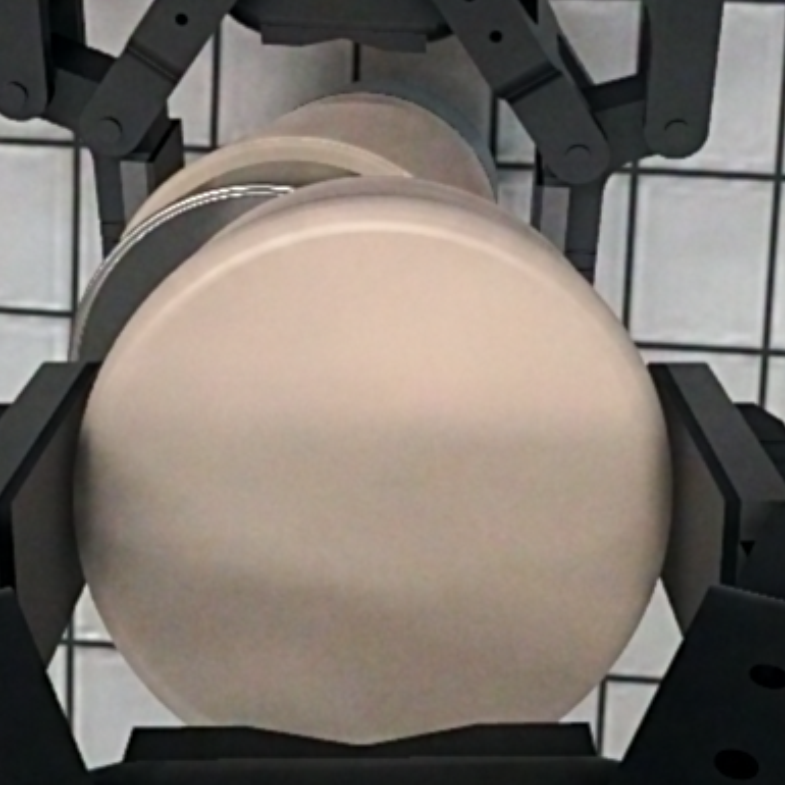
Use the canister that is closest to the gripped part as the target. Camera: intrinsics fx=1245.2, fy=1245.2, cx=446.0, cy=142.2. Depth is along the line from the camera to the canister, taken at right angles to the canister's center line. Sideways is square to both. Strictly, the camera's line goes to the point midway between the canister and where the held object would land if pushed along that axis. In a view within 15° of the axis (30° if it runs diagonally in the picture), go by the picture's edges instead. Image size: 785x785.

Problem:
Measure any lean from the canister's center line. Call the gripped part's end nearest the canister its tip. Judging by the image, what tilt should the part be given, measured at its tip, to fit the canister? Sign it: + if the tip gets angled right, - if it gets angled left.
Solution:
3°
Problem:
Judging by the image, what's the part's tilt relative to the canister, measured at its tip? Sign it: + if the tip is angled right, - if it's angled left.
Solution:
-3°
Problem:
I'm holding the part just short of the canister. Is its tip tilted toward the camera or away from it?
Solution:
Away from the camera.
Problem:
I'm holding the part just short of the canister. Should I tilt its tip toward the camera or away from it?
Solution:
Toward the camera.
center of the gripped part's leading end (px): (379, 422)
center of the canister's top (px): (265, 383)
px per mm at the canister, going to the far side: 6.9
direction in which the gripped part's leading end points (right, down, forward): [-0.04, -0.05, 1.00]
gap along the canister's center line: 12 mm
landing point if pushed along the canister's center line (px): (387, 394)
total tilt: 6°
